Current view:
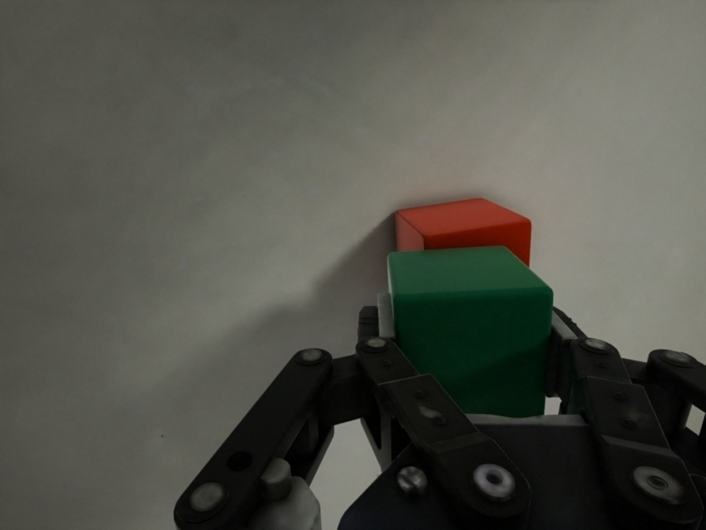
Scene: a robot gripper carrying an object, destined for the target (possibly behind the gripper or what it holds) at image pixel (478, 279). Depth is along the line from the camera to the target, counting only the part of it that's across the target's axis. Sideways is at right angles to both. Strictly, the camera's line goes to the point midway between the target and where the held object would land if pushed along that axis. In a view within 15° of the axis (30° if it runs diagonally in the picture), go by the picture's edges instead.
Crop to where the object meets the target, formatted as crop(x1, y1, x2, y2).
crop(260, 100, 600, 440)
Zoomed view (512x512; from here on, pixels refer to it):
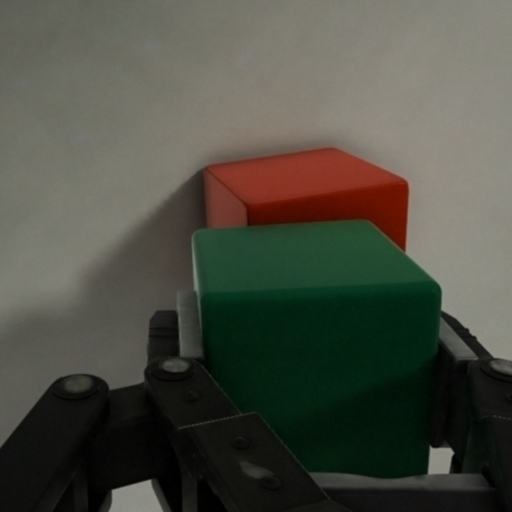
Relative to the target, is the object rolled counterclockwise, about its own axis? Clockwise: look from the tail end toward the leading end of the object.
no
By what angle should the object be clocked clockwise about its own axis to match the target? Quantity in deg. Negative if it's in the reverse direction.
-2
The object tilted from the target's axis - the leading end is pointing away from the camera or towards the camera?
away
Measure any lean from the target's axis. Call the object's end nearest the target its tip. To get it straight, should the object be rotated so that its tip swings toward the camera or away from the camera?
Toward the camera
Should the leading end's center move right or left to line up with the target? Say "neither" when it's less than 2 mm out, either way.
right
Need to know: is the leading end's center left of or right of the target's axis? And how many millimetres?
17 mm left
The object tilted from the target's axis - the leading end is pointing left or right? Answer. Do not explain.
right
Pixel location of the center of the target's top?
[329, 270]
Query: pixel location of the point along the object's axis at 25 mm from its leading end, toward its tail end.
[296, 346]
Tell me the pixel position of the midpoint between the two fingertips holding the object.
[289, 320]
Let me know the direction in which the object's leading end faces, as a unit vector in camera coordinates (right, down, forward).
[0.05, -0.31, 0.95]
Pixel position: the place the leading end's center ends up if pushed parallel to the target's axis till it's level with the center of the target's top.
[272, 297]
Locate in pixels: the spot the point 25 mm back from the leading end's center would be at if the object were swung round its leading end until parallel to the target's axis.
[315, 349]
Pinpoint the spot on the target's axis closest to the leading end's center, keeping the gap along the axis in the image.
[338, 278]
